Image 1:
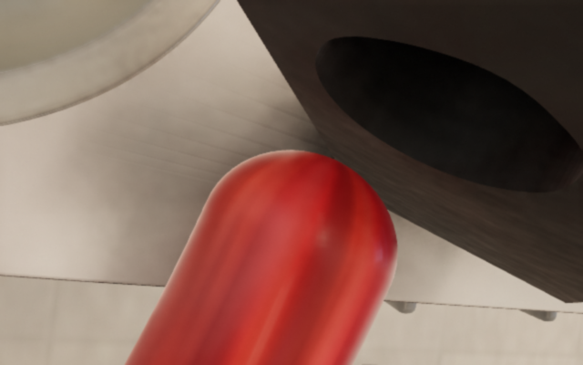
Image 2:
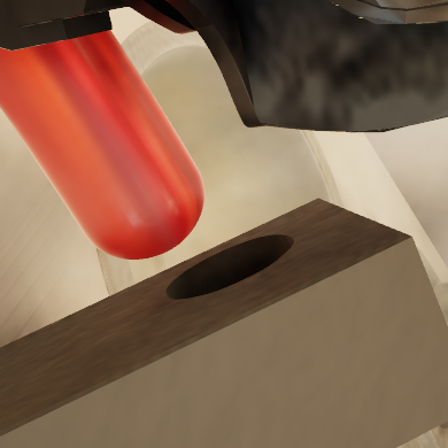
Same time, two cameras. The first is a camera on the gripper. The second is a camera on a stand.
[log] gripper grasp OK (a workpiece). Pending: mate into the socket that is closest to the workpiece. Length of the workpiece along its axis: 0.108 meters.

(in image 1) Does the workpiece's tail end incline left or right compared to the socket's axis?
Left

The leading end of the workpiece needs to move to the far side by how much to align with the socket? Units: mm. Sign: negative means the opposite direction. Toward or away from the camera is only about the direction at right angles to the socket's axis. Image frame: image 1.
-9.3

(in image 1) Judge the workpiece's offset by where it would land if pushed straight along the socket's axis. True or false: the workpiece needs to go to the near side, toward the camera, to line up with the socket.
True

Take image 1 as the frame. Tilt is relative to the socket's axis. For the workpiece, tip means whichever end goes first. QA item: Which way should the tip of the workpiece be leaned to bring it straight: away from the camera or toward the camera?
The tip should be leaned 12° away from the camera.

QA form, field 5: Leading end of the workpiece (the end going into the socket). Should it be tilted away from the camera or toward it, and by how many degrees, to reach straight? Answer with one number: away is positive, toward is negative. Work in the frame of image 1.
12°
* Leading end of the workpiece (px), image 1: (351, 169)
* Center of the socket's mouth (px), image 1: (429, 123)
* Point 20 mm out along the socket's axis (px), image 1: (332, 291)
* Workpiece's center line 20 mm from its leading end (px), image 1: (265, 292)
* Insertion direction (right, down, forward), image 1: [0.52, -0.85, 0.09]
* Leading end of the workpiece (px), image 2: (175, 246)
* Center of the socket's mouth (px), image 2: (229, 265)
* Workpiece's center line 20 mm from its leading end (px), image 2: (117, 163)
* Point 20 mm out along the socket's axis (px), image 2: (187, 171)
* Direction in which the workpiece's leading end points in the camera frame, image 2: [0.57, 0.82, 0.10]
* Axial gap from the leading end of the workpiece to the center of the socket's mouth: 6.4 mm
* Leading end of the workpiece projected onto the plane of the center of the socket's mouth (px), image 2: (189, 274)
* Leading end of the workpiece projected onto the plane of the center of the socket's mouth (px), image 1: (376, 127)

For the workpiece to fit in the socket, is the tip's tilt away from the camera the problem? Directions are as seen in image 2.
No

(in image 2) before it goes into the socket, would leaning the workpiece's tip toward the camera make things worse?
yes

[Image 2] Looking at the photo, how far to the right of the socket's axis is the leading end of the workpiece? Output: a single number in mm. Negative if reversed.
-8.0

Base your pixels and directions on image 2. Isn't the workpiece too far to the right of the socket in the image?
No
